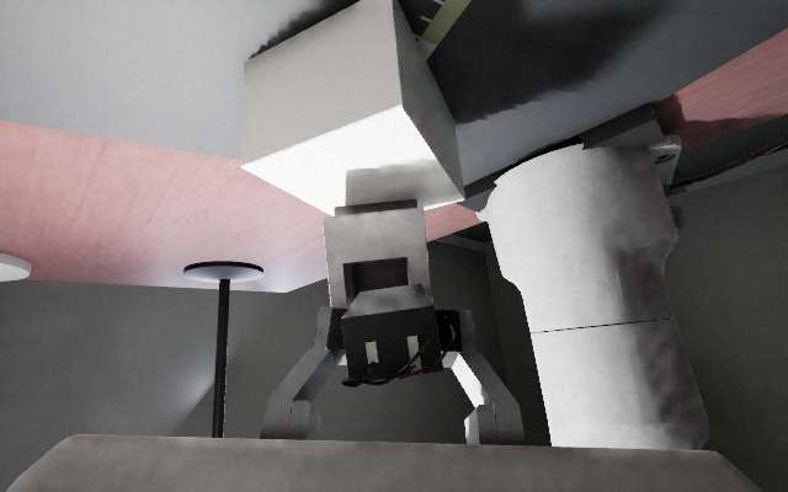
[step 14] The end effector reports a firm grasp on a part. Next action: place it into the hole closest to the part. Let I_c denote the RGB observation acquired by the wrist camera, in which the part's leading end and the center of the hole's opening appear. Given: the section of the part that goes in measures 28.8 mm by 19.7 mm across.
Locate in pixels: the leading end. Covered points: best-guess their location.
(393, 307)
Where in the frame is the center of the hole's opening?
(377, 283)
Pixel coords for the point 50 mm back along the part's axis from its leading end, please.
(392, 338)
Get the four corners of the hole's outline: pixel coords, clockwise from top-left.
(342, 263), (407, 256), (412, 303), (347, 310)
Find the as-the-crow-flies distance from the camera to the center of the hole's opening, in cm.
17.8 cm
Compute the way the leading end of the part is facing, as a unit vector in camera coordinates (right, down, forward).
[0.01, -0.02, 1.00]
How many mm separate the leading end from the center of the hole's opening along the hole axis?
Unclear from nearly end-on: probably 1 to 20 mm. A side view would settle it.
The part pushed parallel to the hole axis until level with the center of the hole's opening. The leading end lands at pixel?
(393, 301)
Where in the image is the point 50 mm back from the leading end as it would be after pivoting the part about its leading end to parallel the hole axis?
(391, 335)
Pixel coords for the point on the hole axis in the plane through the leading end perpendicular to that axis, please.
(375, 287)
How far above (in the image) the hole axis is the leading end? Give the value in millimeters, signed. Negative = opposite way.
-9.3
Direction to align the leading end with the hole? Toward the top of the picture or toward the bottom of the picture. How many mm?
Up, 9.3 mm
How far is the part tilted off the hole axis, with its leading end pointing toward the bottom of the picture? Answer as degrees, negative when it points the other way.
-1
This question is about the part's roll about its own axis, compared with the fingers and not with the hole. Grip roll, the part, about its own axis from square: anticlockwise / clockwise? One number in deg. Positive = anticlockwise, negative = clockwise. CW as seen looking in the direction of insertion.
+9
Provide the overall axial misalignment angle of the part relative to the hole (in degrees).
1 degree
